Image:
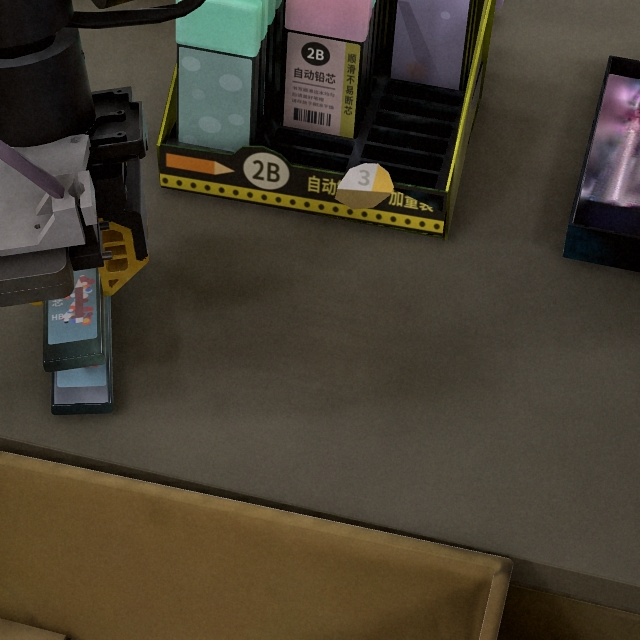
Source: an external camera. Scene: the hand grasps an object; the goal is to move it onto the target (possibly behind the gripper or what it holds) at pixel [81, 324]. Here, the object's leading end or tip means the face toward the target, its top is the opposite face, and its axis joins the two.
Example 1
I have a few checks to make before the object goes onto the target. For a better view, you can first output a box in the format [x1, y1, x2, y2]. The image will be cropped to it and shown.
[0, 160, 310, 470]
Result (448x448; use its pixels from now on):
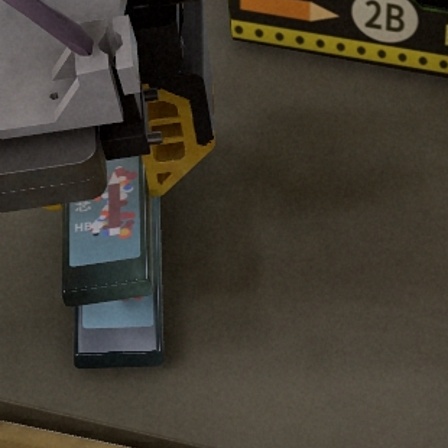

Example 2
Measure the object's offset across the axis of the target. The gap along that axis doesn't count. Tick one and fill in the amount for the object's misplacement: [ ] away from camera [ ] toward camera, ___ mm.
Away from camera, 3.1 mm

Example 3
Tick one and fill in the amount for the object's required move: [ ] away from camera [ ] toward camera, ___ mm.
Toward camera, 3.1 mm

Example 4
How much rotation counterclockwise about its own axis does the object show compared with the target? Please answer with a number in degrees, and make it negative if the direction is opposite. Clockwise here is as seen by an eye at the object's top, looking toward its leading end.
0

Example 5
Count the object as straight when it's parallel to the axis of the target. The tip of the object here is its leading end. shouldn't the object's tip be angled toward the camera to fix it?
no

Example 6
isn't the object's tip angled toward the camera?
yes

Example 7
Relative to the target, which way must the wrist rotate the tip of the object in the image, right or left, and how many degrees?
Left, 8 degrees

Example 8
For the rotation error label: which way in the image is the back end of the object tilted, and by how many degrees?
Left, 8°

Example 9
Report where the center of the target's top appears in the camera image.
(117, 237)

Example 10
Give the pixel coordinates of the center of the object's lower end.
(108, 198)

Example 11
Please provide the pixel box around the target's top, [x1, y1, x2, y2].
[73, 131, 162, 354]

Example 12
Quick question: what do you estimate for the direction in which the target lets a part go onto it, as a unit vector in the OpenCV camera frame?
[-0.05, 0.72, 0.69]

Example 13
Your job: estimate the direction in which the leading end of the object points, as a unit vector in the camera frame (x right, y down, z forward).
[0.10, 0.76, 0.64]

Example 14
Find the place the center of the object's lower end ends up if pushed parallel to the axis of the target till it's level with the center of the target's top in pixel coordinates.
(110, 232)
